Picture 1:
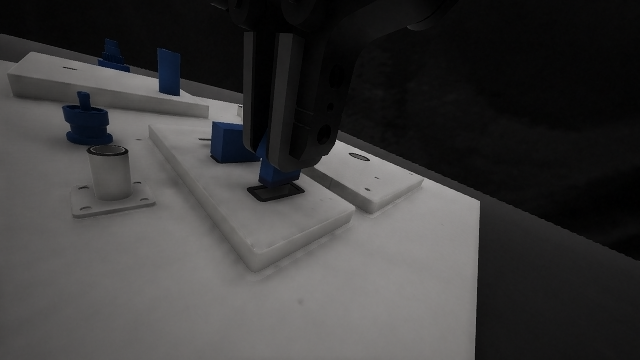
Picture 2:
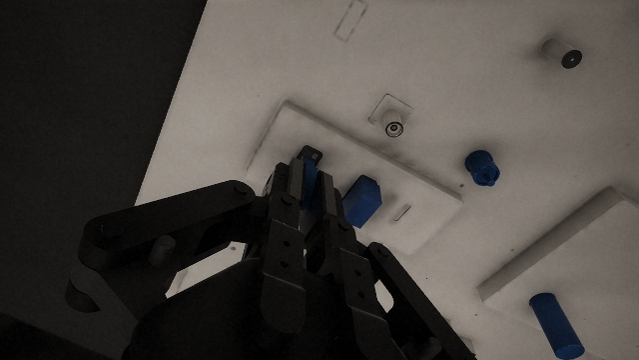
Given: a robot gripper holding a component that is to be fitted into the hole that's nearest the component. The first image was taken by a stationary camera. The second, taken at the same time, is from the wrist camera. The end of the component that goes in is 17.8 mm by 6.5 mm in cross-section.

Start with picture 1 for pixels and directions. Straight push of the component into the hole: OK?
No. Twist the component 10° clockwise, as seen from its rear end. Then slide it straight in.
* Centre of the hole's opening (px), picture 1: [277, 190]
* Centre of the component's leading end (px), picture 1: [280, 180]
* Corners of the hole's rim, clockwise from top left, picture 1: [252, 189], [289, 183], [300, 190], [262, 199]
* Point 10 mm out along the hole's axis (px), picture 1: [282, 168]
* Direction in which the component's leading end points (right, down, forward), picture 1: [-0.26, 0.90, 0.36]
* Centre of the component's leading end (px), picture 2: [303, 170]
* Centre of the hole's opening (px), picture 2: [304, 165]
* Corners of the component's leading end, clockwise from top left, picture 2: [303, 155], [315, 158], [304, 184], [293, 181]
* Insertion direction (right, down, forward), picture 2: [0.05, -0.57, 0.82]
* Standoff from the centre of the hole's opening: 4 mm
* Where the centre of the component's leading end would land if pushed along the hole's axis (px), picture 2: [304, 165]
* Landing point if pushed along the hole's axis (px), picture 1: [278, 189]
